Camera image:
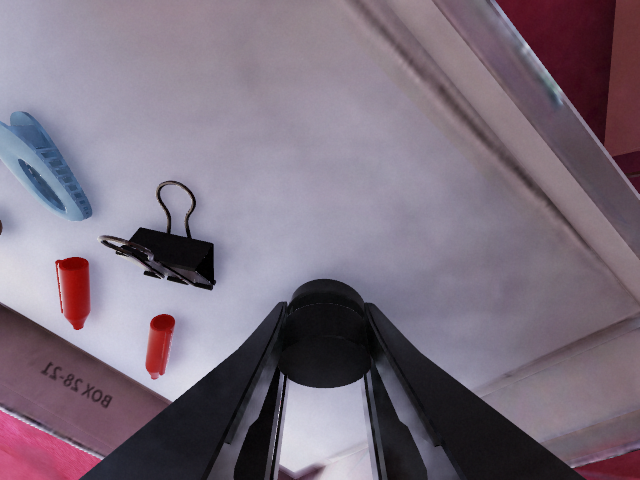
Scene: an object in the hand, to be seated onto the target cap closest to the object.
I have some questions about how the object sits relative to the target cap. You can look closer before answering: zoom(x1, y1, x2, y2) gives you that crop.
zoom(260, 250, 400, 390)
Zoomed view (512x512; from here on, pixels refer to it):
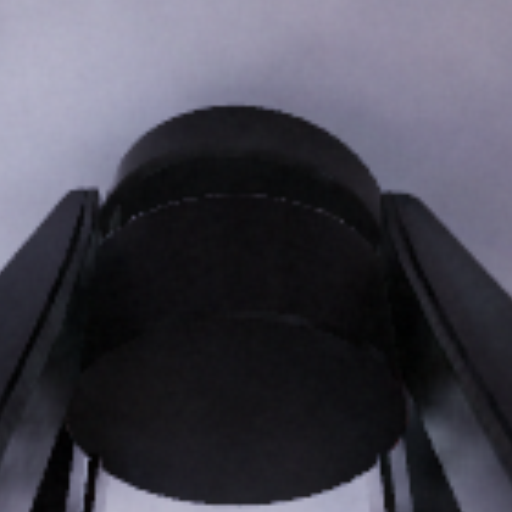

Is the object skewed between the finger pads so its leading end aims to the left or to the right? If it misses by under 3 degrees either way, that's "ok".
ok

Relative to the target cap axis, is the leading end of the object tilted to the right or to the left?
left

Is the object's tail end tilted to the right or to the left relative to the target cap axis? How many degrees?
8 degrees right

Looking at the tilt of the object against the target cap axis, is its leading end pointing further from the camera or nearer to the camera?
nearer

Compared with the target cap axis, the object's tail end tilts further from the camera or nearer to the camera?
further
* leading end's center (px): [234, 297]
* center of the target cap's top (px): [238, 267]
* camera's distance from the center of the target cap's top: 10.3 cm
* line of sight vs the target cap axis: 44 degrees
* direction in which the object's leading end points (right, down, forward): [0.00, -0.56, 0.83]
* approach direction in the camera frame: [0.13, -0.43, 0.89]
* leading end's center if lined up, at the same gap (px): [234, 295]
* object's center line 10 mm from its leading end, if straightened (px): [222, 379]
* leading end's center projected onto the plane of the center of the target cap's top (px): [239, 270]
